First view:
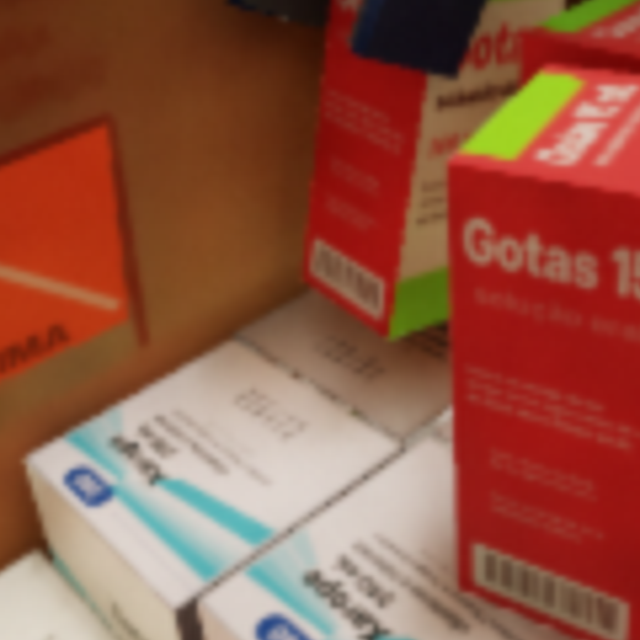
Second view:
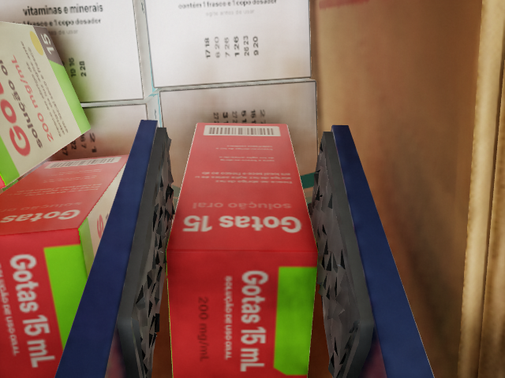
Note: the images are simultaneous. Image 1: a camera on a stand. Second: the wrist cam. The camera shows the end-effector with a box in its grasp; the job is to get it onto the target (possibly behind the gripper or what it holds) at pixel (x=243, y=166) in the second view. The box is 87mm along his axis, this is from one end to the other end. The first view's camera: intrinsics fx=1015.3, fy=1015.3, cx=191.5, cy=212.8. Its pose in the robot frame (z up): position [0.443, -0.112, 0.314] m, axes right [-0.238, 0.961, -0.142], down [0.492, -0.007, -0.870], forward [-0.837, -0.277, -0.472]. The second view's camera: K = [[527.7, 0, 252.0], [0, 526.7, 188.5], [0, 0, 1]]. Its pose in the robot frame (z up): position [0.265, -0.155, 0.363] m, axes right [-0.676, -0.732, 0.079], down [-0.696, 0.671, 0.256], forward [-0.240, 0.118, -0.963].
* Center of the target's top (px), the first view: [400, 325]
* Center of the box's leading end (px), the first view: [401, 290]
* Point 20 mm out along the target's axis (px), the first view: [397, 260]
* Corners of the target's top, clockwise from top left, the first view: [231, 333], [399, 237], [580, 316], [402, 442]
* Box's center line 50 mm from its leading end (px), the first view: [430, 103]
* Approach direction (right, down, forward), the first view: [0.14, 0.87, 0.47]
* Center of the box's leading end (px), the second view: [241, 172]
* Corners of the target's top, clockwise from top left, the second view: [157, 90], [316, 79], [321, 235], [174, 248]
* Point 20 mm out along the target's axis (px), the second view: [246, 178]
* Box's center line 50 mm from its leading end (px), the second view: [241, 239]
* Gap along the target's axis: 11.9 mm
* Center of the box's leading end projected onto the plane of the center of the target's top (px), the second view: [239, 165]
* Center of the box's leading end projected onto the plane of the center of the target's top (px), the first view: [403, 328]
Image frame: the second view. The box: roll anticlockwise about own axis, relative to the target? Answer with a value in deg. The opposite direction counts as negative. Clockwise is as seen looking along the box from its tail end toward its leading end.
-4
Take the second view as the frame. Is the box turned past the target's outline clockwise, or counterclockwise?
clockwise
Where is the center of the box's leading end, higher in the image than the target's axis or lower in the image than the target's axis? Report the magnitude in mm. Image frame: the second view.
Higher, 0.4 mm
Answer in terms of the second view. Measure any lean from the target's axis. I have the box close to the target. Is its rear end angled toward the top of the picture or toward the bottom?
Bottom
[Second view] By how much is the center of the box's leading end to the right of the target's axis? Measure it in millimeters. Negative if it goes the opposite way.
-1.5
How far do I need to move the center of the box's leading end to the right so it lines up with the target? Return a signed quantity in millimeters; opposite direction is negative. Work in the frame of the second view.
1.5
